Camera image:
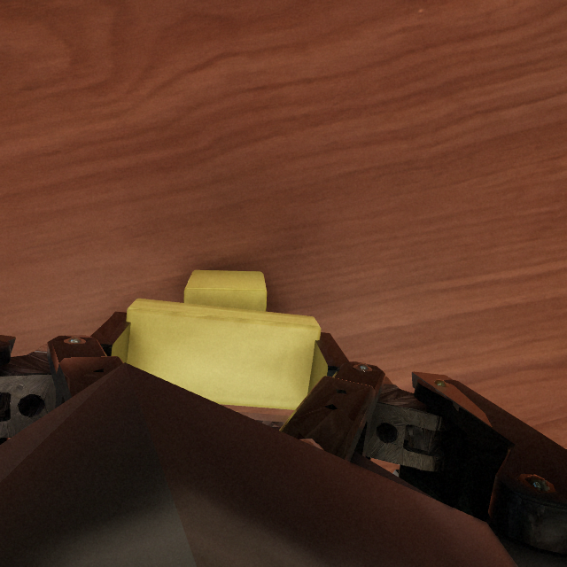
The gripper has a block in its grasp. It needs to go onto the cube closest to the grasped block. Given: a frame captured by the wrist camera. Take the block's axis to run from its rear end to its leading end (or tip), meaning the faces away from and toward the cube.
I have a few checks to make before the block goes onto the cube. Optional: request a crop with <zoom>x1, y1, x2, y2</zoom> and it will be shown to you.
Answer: <zoom>110, 200, 390, 480</zoom>
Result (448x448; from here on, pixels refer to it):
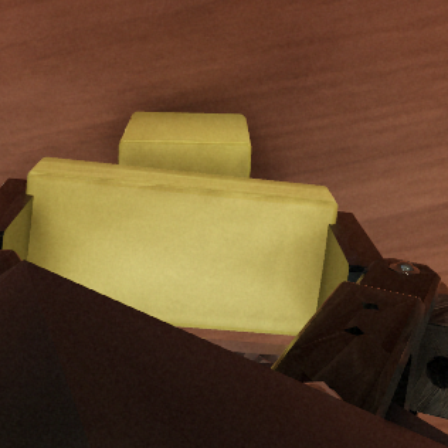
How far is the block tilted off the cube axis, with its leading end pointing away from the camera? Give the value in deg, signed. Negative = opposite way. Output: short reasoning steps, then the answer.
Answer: Leading end at (180, 236)
10 mm back along its center line: (179, 251)
If it were straight, that would be at (179, 253)
The difference has a component of 2.9 px closer to the camera
At about 4.66 px/mm, that's 2.9 / 4.66 = 0.6 mm
Its rear end leans asin(0.6 / 10) = 3° that way, so its leading end points farther from the camera
Answer: 3
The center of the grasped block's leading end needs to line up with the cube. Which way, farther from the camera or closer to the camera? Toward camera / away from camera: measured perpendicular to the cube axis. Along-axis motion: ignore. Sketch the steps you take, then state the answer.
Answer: Leading end at (180, 236), cube at (182, 204)
Gap along the axis ≈ 6.6 mm
Pushed straight on, it lands at (181, 225)
Its miss has a component of 21.4 px farther from the camera
Scale that way ≈ 4.3 px/mm
Offset = 21.4 / 4.3 = 5.0 mm
Answer: closer
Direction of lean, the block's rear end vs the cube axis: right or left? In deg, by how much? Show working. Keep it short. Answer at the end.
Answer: Leading end at (180, 236)
10 mm back along its center line: (179, 251)
If it were straight, that would be at (179, 253)
The difference has a component of 0.4 px right
At about 4.99 px/mm, that's 0.4 / 4.99 = 0.1 mm
Its rear end leans asin(0.1 / 10) = 1° that way, so its leading end points left
Answer: right, 1°
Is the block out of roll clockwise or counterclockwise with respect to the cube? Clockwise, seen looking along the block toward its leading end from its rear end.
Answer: clockwise
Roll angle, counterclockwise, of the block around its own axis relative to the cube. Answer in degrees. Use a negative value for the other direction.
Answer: -5
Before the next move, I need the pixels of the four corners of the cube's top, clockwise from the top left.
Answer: (114, 138), (251, 141), (247, 266), (114, 266)
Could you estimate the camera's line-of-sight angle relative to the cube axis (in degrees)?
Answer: 19°
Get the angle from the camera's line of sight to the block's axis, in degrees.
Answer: 17°
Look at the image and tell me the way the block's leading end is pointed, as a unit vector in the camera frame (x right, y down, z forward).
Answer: [-0.10, -0.17, 0.98]
